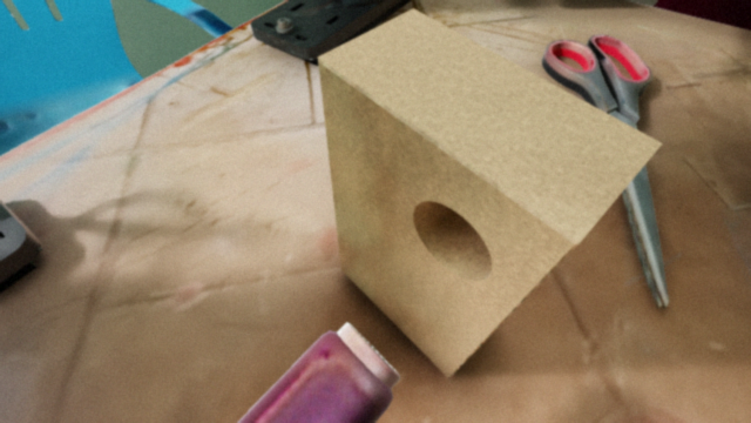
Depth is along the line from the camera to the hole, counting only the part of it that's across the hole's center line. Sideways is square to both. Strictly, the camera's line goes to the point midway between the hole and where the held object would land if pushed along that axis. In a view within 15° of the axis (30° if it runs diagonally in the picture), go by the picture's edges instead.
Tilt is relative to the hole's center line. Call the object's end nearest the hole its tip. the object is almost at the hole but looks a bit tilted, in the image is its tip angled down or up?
its tip is angled up.

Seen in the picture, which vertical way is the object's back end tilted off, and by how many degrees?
Down, 3°

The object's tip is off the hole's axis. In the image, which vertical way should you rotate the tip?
Down

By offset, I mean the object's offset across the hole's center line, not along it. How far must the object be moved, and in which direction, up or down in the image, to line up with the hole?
5.5 mm up

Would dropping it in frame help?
No

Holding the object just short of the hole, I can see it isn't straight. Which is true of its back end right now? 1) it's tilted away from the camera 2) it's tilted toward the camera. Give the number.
1
